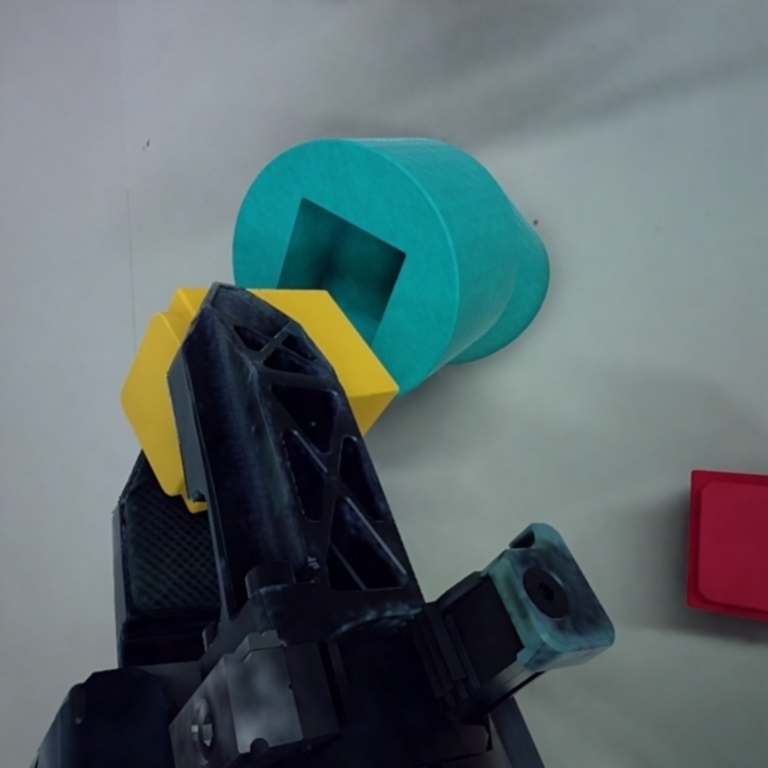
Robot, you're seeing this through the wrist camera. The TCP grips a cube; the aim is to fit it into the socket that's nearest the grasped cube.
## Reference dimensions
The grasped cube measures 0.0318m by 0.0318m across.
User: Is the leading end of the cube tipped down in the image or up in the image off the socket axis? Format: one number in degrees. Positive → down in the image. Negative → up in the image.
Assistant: 16

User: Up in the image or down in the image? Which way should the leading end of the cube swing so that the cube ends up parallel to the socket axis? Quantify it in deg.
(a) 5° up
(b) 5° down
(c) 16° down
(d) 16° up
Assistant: d
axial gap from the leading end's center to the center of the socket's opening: 24 mm

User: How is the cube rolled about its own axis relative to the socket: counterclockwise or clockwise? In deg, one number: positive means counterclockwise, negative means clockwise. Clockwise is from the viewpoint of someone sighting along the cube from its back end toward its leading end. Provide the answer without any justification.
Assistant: -13
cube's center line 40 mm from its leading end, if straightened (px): x=212, y=453
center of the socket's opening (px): x=334, y=281
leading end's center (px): x=328, y=383
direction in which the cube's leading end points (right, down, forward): [0.67, -0.10, 0.74]
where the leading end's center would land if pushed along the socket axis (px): x=377, y=354
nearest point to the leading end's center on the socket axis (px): x=279, y=301
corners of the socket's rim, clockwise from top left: x=302, y=196, x=407, y=253, x=364, y=362, x=271, y=305

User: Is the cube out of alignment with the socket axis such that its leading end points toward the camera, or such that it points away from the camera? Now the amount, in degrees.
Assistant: toward, 8°

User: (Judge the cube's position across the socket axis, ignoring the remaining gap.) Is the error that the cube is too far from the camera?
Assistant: No

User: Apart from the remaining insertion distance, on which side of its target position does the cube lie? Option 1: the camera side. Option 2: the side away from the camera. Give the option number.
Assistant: 1
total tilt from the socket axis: 18°
